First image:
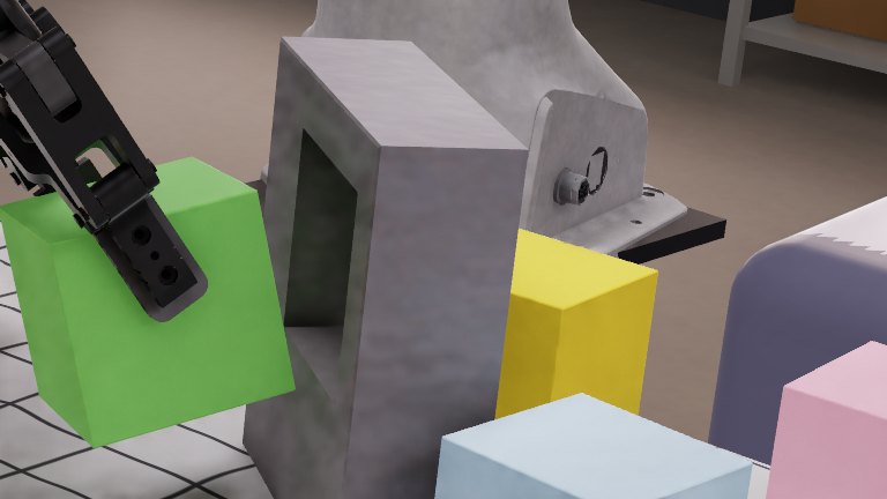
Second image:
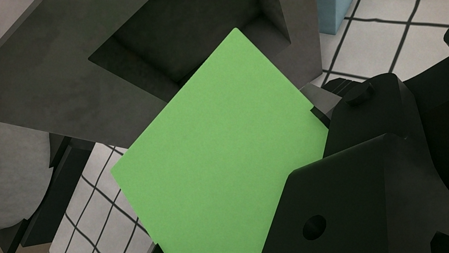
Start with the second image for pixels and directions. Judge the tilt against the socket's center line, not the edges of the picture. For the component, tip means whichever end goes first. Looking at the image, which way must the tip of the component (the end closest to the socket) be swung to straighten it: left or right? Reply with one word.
right
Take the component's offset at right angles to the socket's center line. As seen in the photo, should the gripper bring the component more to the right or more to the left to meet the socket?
It should bring it more to the right.
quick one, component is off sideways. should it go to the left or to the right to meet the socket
to the right
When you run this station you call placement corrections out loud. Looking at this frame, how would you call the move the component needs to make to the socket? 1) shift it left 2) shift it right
2
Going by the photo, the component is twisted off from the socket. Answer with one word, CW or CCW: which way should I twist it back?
CW
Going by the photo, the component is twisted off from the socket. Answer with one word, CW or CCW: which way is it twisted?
CCW
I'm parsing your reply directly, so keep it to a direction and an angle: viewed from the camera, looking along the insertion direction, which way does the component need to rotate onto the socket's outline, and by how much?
clockwise 7°
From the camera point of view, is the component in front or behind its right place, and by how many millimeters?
Behind, 12.6 mm
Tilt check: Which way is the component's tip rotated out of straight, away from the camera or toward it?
The tip is rotated 12° toward the camera.
